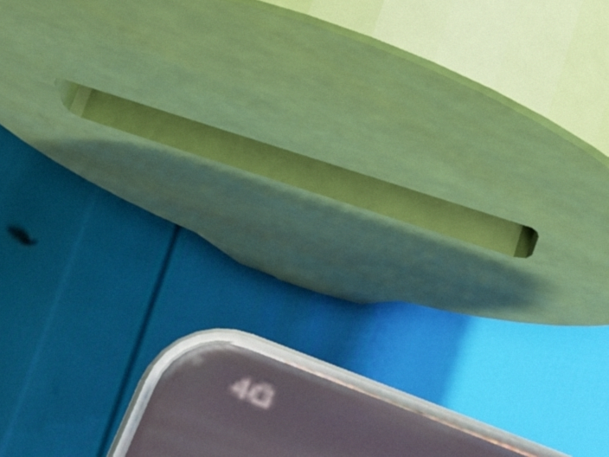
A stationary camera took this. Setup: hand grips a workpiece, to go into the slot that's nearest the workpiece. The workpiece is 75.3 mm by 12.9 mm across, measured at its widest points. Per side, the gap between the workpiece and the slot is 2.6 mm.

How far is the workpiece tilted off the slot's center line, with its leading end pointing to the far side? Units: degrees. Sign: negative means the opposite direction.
+7
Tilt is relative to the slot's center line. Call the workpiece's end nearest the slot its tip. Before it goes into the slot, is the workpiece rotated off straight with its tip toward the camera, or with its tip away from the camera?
It's rotated with its tip away from the camera.
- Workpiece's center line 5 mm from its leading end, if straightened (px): (406, 439)
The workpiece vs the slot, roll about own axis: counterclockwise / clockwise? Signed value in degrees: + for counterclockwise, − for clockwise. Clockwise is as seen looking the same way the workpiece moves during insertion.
0
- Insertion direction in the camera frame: [0.36, -0.88, 0.31]
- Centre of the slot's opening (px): (288, 167)
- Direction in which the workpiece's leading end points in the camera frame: [0.41, -0.82, 0.41]
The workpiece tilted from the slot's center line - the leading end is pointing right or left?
Right
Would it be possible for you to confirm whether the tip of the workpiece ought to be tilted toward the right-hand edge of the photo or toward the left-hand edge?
It ought to be tilted toward the left-hand edge.
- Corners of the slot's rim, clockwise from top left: (50, 74), (541, 230), (529, 262), (66, 112)
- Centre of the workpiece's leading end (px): (416, 406)
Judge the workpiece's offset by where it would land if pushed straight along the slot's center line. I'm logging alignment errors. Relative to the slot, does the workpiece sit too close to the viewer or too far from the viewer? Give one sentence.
It sits too close to the viewer.
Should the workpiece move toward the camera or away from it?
away
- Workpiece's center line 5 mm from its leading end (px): (405, 437)
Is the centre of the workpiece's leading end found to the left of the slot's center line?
No
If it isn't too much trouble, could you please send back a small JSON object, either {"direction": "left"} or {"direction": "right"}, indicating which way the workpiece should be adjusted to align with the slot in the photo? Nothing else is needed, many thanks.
{"direction": "left"}
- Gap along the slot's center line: 32.7 mm
